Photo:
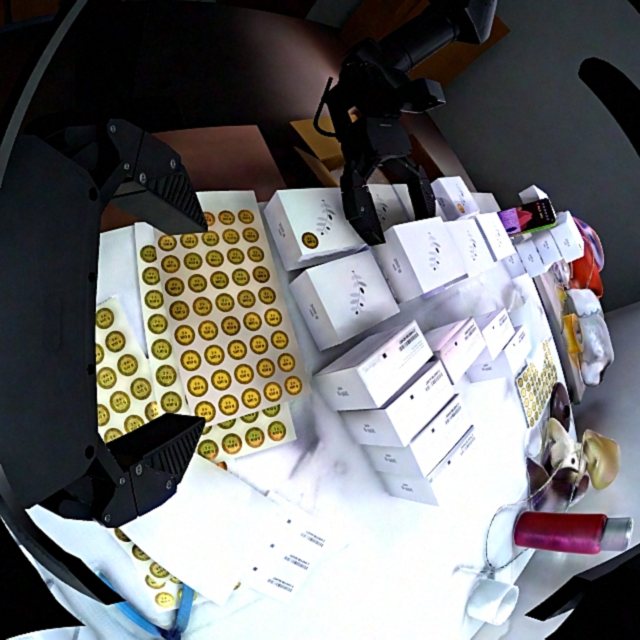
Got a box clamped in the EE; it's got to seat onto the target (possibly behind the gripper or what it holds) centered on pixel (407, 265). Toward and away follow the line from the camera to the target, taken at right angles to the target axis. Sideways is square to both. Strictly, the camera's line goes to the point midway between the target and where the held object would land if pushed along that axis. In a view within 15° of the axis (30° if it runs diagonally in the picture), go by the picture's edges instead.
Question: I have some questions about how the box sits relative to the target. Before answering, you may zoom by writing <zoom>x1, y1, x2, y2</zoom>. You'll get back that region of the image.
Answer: <zoom>340, 180, 470, 310</zoom>
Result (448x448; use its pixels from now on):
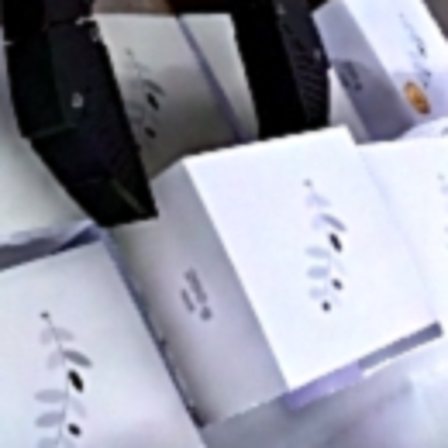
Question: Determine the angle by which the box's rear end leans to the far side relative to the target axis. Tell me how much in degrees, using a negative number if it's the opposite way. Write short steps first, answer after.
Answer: If it were straight, the box would be seen about 52° from end-on
It's seen about 48° from end-on
Its rear end leans 52 - 48 = 4° to the near side, so its leading end points to the far side
Final answer: -4
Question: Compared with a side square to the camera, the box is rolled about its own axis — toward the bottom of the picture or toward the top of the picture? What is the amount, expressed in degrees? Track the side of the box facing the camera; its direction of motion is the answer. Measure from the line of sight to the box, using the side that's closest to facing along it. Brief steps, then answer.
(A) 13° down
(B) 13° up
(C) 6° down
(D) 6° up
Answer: Across its leading end, its midline runs from [195, 191] to [287, 389]
Square to the camera, that would run from [187, 193] to [294, 384]
So it's rolled about 6° toward the top of the picture
Final answer: D
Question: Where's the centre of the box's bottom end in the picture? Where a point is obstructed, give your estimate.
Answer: [242, 288]
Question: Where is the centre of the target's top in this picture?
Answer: [232, 293]
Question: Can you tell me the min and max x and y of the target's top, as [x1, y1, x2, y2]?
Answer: [98, 180, 345, 429]
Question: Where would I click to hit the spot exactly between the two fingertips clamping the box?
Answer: [236, 252]
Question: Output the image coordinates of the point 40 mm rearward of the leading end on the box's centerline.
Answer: [310, 250]
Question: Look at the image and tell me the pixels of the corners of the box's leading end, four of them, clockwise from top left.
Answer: [105, 213], [271, 172], [357, 356], [203, 427]
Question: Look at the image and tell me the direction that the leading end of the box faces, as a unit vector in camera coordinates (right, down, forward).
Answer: [-0.44, 0.23, 0.87]
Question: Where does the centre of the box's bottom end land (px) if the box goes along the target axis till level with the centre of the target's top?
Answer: [234, 293]
